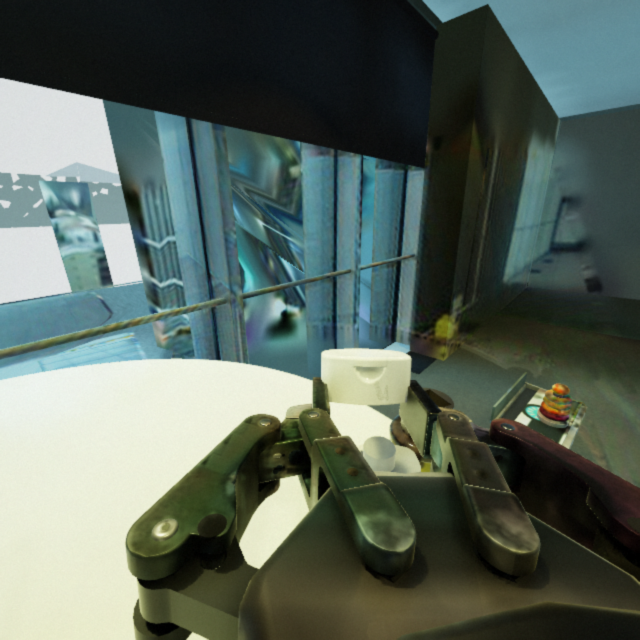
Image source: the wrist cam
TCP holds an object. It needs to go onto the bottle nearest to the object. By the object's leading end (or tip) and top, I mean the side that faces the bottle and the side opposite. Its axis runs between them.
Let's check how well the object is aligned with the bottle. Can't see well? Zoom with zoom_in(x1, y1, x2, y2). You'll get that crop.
zoom_in(280, 310, 470, 500)
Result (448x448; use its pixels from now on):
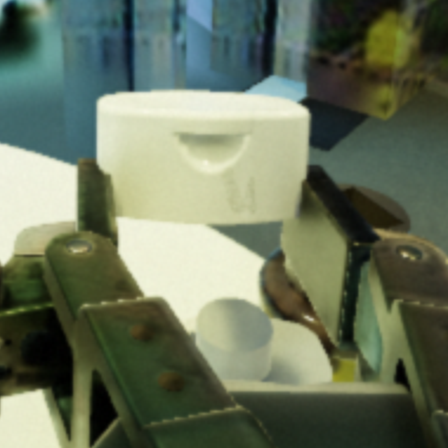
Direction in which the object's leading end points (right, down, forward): [-0.02, 1.00, 0.06]

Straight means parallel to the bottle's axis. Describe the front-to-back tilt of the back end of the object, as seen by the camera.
Leaning away from the camera

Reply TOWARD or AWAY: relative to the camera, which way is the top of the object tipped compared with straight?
AWAY
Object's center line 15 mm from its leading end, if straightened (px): [199, 144]
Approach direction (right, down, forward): [0.03, 0.95, 0.32]
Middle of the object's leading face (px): [198, 203]
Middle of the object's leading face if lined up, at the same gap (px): [238, 205]
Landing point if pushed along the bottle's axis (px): [196, 319]
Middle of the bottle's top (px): [234, 323]
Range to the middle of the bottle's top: 19.0 cm
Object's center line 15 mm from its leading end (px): [200, 137]
